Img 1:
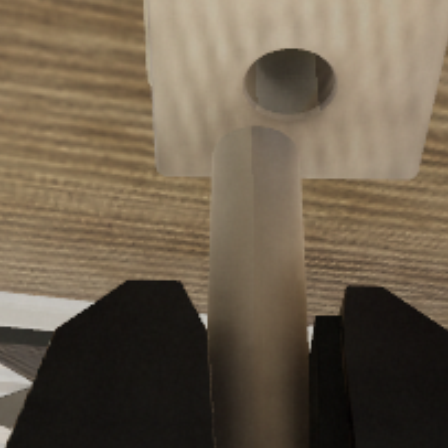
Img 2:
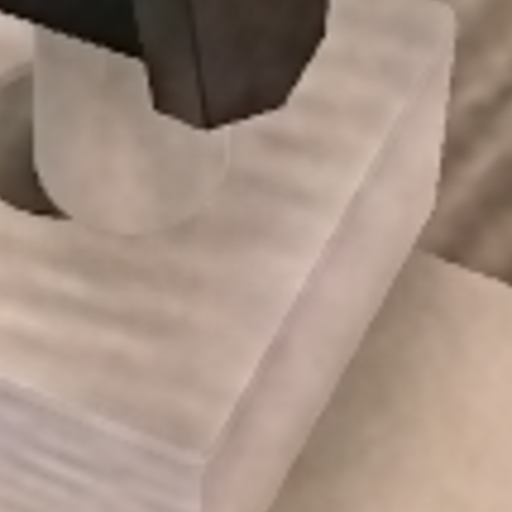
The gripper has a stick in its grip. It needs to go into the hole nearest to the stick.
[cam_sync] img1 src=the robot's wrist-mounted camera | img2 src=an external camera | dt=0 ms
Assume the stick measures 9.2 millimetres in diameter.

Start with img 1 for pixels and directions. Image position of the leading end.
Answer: [256, 155]

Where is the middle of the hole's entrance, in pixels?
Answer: [290, 87]

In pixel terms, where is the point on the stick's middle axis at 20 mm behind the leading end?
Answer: [257, 310]

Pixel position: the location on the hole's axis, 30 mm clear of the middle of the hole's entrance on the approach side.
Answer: [302, 319]

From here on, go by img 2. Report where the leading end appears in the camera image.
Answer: [130, 159]

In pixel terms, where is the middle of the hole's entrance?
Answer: [65, 133]

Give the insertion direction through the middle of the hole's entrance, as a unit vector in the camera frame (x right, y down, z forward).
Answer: [0.08, 0.52, 0.85]

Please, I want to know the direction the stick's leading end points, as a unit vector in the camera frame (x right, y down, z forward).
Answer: [0.07, 0.51, 0.86]

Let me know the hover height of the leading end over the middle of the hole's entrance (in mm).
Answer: 5.1

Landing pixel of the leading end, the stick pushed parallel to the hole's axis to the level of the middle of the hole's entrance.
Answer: [129, 221]

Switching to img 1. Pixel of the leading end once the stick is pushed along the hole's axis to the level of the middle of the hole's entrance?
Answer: [255, 122]

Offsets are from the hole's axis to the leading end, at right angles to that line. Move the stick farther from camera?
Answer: No

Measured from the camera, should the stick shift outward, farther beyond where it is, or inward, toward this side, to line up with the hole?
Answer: Inward
